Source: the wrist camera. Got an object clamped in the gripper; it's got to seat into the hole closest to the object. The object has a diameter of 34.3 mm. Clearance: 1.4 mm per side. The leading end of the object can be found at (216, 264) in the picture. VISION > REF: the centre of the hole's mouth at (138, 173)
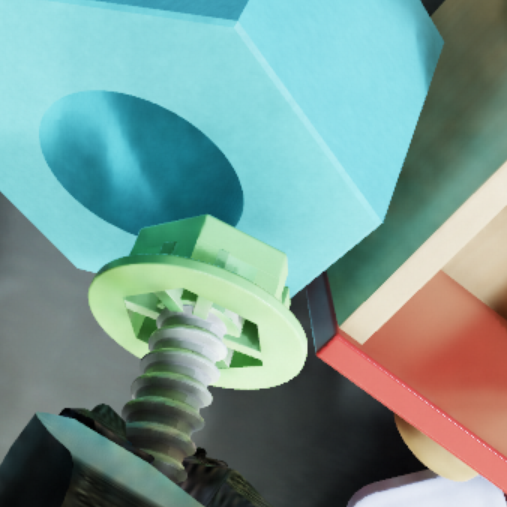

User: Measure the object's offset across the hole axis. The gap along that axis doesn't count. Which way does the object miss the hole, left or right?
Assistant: right
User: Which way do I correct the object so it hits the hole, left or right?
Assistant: left
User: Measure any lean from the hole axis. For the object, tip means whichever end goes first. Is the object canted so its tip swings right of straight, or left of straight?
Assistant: Left
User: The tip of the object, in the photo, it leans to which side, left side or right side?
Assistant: left
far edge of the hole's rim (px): (117, 227)
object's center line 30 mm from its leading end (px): (157, 433)
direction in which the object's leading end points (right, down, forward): [0.33, -0.79, 0.53]
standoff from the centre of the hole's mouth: 11 mm
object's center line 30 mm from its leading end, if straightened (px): (143, 427)
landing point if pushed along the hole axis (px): (240, 213)
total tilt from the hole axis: 4.1 degrees
